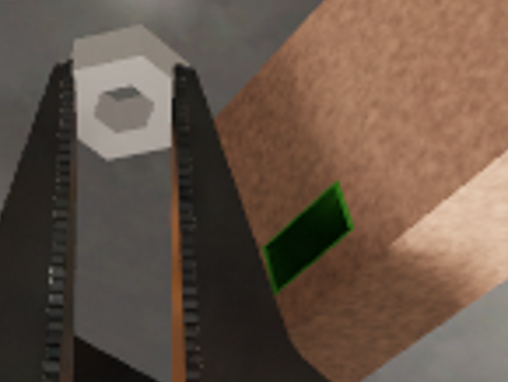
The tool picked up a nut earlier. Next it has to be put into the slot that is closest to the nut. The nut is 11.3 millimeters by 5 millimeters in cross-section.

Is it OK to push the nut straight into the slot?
No. Tilt the nut's rear end 15.4° down in the image, pivoting on its leading end. Move the nut 6.0 mm down in the image and 4.9 mm away from the camera. Then slide it straight in.

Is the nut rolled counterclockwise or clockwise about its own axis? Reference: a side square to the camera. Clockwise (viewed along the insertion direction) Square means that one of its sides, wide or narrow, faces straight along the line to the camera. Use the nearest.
Clockwise
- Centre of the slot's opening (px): (305, 238)
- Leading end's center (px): (171, 130)
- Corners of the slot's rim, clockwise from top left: (265, 246), (334, 185), (349, 229), (277, 290)
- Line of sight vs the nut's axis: 61.0°
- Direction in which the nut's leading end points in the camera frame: [0.74, 0.57, 0.36]
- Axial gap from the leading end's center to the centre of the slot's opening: 23.3 mm
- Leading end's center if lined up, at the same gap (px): (129, 178)
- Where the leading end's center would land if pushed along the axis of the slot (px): (350, 196)
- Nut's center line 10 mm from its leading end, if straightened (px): (83, 97)
